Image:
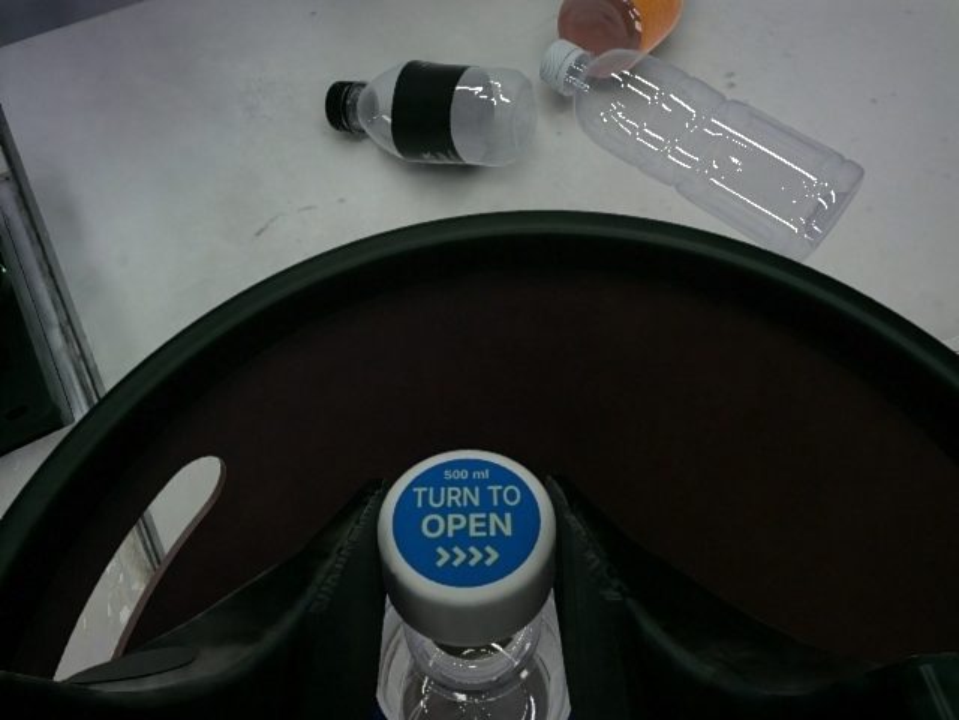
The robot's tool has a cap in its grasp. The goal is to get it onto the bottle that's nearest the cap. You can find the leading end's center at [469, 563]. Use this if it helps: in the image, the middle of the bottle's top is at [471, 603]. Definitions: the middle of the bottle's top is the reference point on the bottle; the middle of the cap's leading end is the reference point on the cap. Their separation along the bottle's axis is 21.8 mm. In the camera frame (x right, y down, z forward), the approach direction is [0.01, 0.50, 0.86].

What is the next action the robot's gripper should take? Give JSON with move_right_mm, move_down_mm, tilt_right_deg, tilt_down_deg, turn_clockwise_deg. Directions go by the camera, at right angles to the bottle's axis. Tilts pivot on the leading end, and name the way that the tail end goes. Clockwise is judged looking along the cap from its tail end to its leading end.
{"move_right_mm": 0.2, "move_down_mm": 2.2, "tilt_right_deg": 1, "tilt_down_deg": 14, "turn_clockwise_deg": 0}
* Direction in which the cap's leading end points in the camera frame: [0.02, 0.69, 0.72]
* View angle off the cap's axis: 29°
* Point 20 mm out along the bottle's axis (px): [470, 578]
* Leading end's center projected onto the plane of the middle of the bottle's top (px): [470, 592]
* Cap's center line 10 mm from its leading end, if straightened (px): [468, 547]
